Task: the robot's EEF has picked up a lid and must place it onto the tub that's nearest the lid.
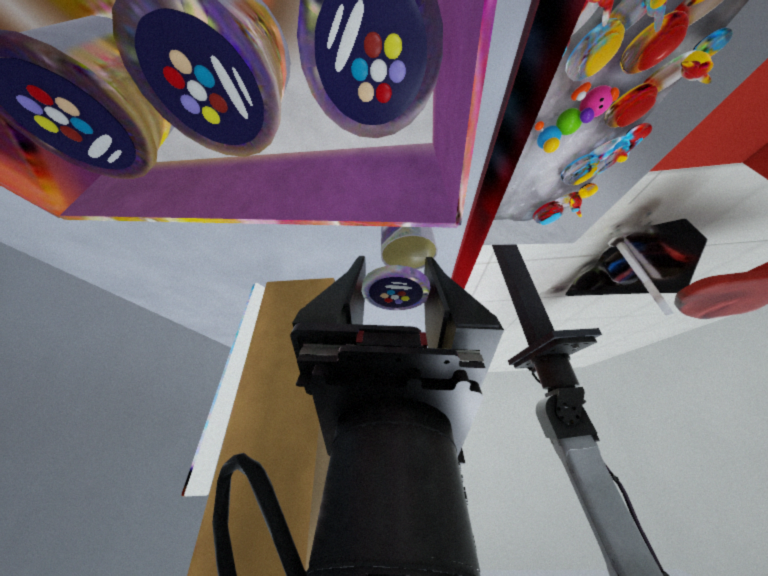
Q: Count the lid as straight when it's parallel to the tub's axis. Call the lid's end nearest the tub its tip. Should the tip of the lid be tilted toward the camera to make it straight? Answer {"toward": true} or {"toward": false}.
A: {"toward": true}

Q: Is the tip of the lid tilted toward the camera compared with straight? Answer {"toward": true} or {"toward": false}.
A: {"toward": false}

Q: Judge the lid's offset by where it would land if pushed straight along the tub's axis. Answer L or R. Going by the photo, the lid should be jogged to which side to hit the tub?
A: R

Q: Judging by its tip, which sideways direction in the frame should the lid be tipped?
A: Left

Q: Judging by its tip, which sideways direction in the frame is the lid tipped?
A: Right

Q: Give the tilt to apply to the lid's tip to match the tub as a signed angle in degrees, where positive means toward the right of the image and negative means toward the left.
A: -4°
